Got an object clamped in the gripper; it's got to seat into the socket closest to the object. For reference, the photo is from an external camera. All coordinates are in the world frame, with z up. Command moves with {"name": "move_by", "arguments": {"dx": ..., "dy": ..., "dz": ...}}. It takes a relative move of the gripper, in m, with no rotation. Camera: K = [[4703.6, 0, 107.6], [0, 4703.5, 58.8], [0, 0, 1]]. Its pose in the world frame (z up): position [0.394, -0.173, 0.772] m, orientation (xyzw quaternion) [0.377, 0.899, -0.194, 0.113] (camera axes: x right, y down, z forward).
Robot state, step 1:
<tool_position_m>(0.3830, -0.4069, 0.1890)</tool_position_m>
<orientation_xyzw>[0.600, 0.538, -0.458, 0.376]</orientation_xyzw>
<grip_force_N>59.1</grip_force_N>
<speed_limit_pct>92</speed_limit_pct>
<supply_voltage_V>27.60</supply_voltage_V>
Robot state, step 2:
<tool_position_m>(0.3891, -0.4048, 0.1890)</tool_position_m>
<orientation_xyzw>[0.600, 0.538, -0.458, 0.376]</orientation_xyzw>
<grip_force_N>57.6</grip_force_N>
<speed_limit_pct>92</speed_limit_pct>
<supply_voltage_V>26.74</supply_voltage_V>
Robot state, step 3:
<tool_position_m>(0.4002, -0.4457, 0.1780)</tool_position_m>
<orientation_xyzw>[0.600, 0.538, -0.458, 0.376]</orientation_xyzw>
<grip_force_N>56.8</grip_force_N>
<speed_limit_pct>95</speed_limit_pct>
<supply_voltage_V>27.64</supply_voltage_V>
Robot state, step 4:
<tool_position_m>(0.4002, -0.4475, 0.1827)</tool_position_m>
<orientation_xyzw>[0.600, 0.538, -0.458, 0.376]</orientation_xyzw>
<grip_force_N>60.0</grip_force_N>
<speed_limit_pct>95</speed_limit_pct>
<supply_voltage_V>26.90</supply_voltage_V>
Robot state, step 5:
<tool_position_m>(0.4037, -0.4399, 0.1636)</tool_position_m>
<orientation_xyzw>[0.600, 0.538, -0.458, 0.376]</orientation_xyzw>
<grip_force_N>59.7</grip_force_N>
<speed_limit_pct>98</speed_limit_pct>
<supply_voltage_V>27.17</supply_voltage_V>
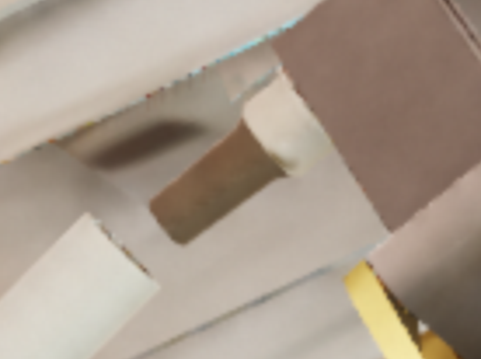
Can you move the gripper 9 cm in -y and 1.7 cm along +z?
{"name": "move_by", "arguments": {"dx": 0.0000, "dy": -0.0900, "dz": 0.0170}}
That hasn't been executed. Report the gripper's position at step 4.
(0.4002, -0.4475, 0.1827)
